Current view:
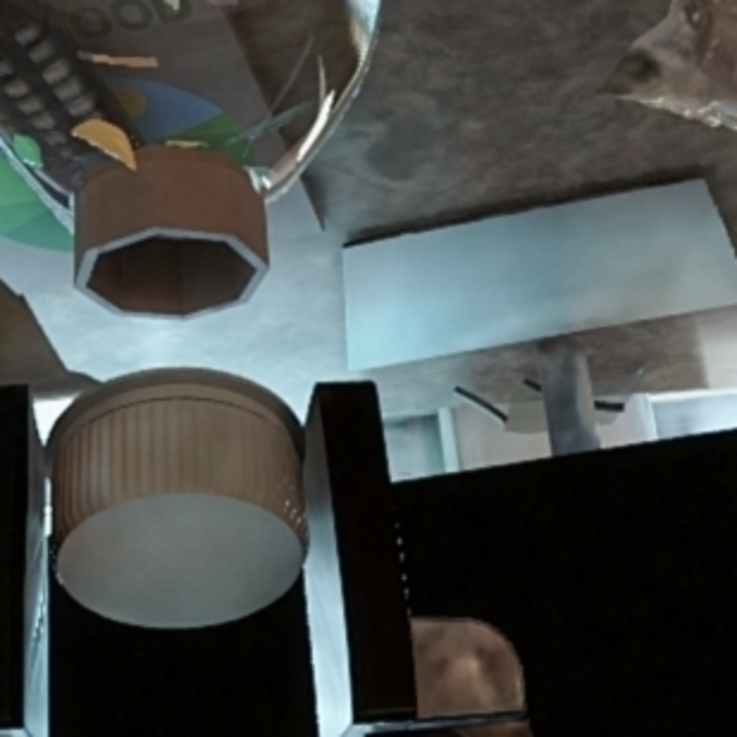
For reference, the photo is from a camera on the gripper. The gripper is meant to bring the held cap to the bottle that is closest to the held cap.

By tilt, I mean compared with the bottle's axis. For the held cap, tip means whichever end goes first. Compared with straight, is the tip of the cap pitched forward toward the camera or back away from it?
The tip is pitched back away from the camera.
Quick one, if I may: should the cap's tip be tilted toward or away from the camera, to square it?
Toward
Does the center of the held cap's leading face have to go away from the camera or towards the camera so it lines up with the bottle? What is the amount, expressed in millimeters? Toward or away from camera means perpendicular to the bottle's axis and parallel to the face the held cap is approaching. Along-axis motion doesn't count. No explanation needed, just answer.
0.6 mm towards
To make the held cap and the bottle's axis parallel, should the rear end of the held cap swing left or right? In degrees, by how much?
1° left
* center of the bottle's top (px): [170, 277]
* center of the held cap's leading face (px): [175, 454]
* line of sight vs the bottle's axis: 61°
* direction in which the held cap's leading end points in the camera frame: [-0.03, -0.79, 0.61]
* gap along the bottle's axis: 22.9 mm
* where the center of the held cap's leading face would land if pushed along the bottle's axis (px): [169, 280]
